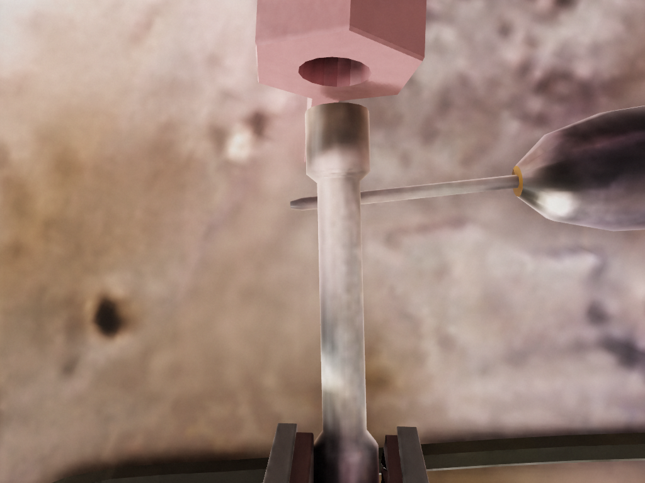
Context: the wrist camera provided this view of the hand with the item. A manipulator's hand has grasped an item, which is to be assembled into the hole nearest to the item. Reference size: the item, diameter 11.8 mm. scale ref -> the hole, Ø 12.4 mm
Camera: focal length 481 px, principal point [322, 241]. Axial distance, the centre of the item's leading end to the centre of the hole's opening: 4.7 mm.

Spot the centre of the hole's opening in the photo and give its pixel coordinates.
[334, 72]
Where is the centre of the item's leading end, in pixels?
[336, 113]
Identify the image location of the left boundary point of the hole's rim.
[298, 71]
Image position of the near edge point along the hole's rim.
[335, 56]
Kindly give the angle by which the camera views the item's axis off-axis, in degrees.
73°
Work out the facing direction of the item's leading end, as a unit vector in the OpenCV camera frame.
[-0.02, -1.00, 0.04]
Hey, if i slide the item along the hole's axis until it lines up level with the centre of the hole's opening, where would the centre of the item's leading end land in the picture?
[337, 88]
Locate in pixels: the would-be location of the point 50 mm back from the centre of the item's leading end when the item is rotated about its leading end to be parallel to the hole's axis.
[325, 383]
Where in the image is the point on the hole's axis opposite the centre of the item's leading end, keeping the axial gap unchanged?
[333, 99]
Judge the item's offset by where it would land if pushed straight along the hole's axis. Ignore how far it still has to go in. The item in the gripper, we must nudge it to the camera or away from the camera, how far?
To the camera, 7.1 mm.
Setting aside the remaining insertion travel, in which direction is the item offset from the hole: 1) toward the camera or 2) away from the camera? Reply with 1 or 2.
2
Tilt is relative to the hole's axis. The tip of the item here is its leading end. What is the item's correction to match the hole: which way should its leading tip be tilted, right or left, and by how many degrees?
Right, 4 degrees
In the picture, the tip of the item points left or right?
left
